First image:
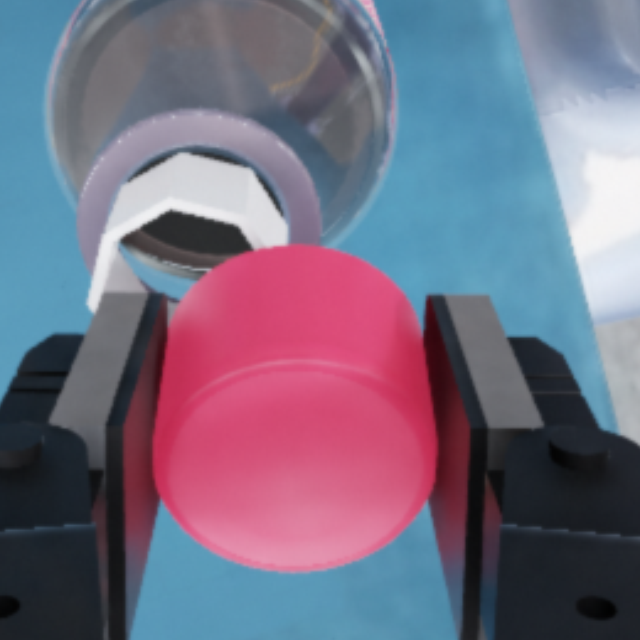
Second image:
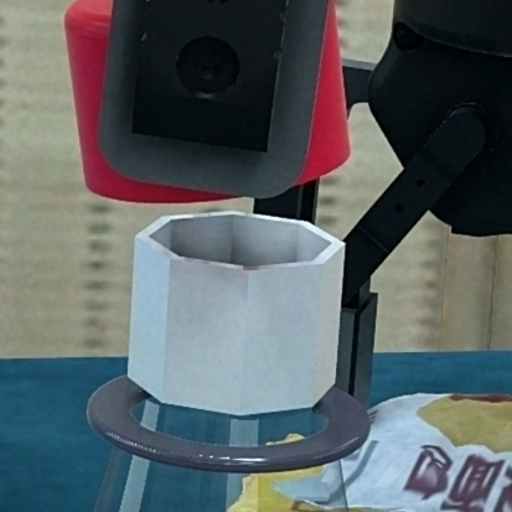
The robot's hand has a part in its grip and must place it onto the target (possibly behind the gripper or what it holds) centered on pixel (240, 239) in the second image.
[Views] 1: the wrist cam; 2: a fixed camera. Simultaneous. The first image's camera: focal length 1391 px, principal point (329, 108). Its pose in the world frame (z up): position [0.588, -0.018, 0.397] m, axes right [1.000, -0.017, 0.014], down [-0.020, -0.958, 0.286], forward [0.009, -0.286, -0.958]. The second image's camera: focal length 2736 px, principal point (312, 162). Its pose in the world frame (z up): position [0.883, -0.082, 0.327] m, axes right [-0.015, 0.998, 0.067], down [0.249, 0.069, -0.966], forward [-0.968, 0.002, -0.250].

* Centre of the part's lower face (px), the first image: (294, 354)
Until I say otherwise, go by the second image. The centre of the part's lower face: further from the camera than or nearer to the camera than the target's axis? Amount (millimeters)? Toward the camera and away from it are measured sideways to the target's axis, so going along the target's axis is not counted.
Nearer, 14 mm
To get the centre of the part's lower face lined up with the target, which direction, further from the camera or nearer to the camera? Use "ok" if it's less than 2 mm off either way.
Further
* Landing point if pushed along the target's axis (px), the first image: (295, 308)
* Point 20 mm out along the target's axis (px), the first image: (170, 365)
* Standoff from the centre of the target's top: 12 mm
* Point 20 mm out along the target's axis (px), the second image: (250, 75)
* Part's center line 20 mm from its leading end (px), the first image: (295, 470)
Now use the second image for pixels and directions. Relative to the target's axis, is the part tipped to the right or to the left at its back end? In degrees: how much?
Left, 10 degrees
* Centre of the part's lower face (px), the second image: (217, 165)
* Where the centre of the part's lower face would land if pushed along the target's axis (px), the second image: (211, 271)
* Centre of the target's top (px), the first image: (186, 291)
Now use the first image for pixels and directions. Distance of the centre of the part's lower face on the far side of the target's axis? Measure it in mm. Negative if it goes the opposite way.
+1
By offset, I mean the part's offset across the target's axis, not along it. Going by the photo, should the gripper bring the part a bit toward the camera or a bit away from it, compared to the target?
A bit toward the camera, 1 mm.
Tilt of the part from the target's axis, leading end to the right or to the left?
Left
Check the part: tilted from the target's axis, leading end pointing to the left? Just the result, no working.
Yes
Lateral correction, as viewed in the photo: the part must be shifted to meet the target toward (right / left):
Left
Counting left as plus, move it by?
14 mm
